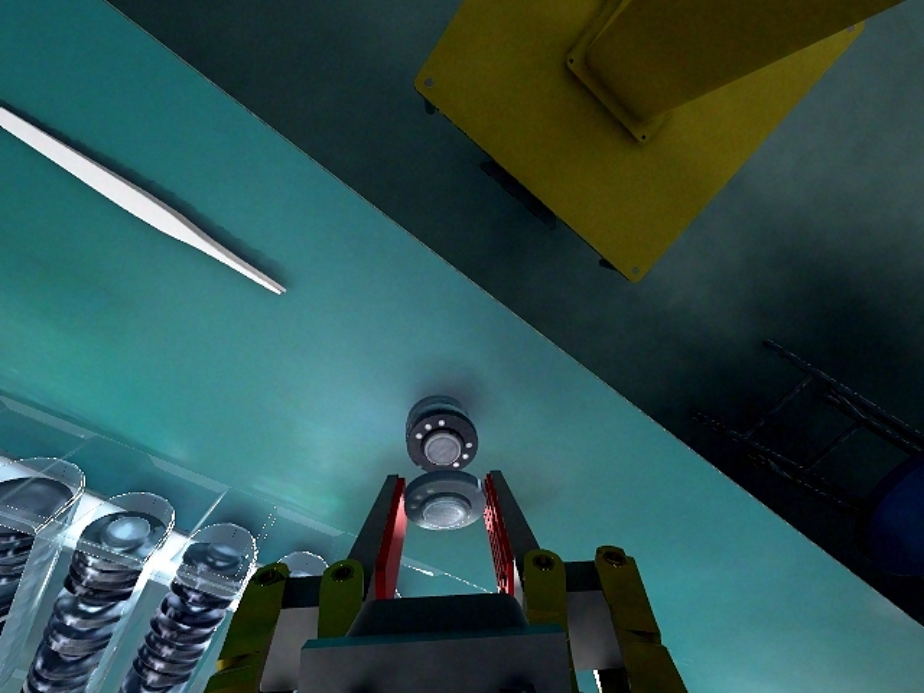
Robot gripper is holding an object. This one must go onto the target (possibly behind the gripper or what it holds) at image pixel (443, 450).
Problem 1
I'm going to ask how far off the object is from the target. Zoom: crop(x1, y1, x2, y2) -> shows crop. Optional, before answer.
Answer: crop(380, 410, 540, 570)
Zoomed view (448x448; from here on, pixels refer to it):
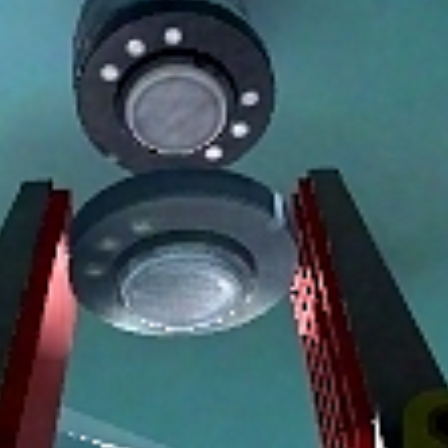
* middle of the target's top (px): [177, 114]
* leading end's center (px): [182, 240]
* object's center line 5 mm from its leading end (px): [183, 269]
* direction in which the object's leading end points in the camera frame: [-0.07, -0.54, 0.84]
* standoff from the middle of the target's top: 23.3 mm
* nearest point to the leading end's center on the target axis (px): [179, 204]
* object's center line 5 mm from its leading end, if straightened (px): [183, 263]
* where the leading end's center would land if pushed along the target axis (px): [179, 146]
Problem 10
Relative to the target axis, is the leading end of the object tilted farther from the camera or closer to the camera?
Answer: closer
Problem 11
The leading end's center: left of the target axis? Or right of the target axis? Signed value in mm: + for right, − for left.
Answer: 0.3
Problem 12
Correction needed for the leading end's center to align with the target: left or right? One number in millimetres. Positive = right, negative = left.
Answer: -0.3
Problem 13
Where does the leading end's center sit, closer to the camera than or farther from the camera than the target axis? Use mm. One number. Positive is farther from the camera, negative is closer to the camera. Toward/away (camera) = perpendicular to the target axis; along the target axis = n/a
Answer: 6.8
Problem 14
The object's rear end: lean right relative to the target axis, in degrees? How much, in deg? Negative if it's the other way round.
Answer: 0
